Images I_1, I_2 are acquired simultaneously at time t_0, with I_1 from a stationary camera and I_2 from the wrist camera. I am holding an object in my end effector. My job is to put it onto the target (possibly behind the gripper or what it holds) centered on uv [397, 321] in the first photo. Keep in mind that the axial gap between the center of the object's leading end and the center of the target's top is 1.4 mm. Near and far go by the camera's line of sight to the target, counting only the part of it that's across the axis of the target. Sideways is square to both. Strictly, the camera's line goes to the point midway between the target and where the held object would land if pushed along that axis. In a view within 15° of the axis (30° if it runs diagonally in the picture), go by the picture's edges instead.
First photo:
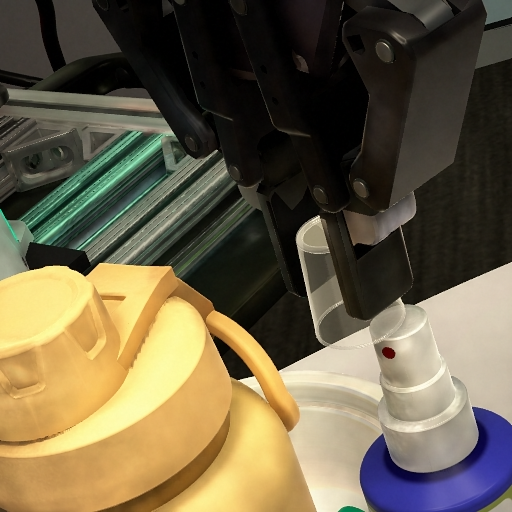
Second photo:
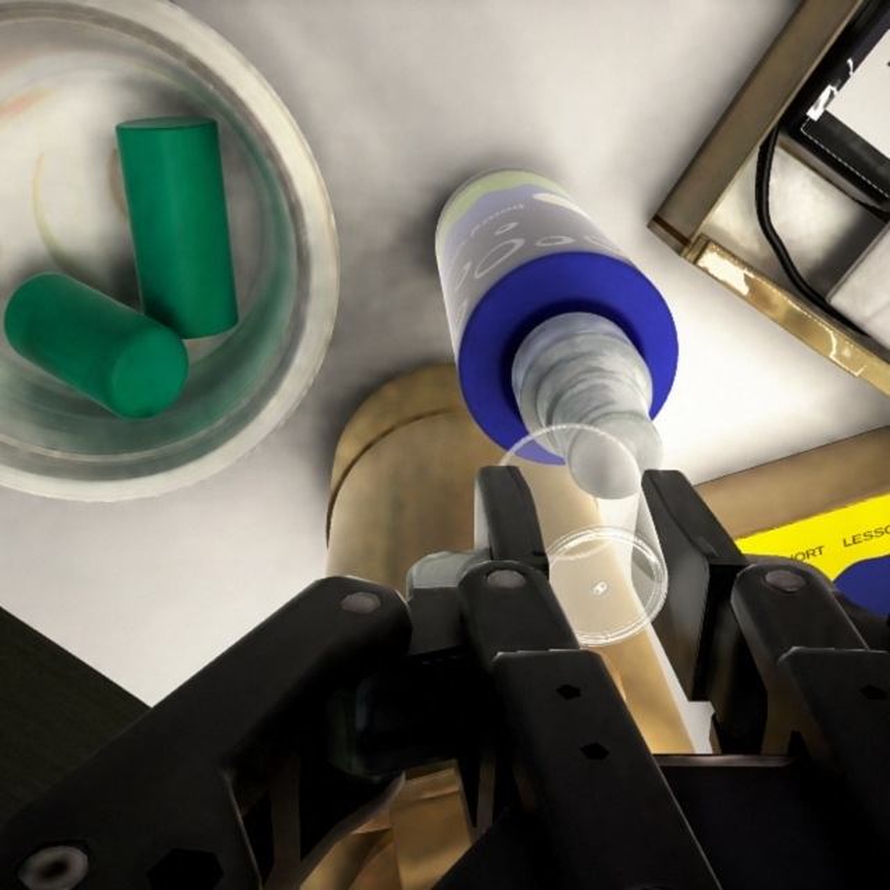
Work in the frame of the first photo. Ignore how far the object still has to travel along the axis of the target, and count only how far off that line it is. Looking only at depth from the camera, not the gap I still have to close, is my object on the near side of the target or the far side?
It's on the far side.
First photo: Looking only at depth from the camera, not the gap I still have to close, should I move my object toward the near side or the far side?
Toward the near side.
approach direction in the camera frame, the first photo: [0.29, 0.82, 0.49]
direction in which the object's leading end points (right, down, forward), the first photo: [0.29, 0.82, 0.49]
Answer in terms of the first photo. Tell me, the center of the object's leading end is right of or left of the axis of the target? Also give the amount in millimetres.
left, 10.5 mm
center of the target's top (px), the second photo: (616, 457)
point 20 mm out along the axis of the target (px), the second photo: (641, 507)
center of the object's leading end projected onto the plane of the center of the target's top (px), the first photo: (361, 325)
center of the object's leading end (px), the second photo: (565, 492)
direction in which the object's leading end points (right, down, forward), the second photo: [-0.05, -0.40, 0.92]
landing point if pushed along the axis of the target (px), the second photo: (564, 489)
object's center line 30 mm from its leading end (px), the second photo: (596, 578)
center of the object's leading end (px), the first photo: (360, 321)
